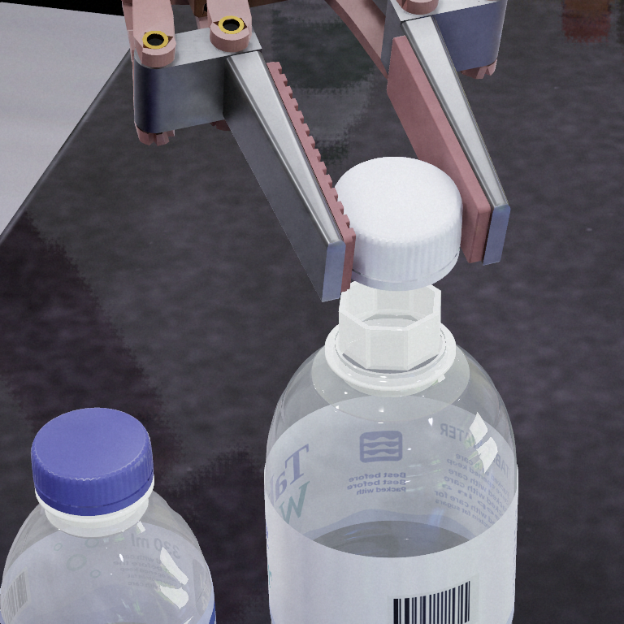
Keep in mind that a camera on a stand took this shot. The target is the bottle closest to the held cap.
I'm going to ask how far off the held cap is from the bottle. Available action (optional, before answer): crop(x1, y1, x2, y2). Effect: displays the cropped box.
crop(270, 140, 490, 360)
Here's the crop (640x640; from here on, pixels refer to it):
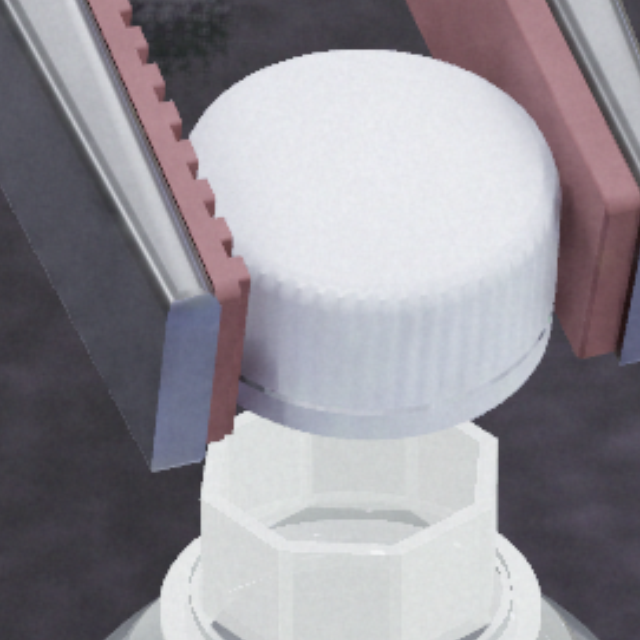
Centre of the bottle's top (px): x=349, y=467
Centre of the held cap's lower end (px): x=362, y=307
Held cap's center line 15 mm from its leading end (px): x=370, y=167
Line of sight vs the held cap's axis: 47°
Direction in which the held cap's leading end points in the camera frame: [-0.02, 0.71, 0.71]
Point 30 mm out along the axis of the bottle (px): x=347, y=154
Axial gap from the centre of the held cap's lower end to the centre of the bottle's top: 14.2 mm
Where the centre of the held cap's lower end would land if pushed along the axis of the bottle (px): x=362, y=453
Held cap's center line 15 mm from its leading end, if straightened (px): x=361, y=148

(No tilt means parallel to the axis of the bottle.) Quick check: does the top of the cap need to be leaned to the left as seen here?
Yes.

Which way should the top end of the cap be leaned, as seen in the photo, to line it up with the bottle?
Left

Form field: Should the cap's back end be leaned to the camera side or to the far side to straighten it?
The back end should be leaned 9° to the far side.

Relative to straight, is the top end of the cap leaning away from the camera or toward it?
It leans 9 degrees toward the camera.

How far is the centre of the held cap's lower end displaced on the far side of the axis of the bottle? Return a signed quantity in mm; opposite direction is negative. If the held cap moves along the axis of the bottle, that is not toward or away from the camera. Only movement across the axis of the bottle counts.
2.1

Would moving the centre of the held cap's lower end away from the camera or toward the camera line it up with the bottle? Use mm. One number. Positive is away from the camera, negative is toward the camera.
-2.1
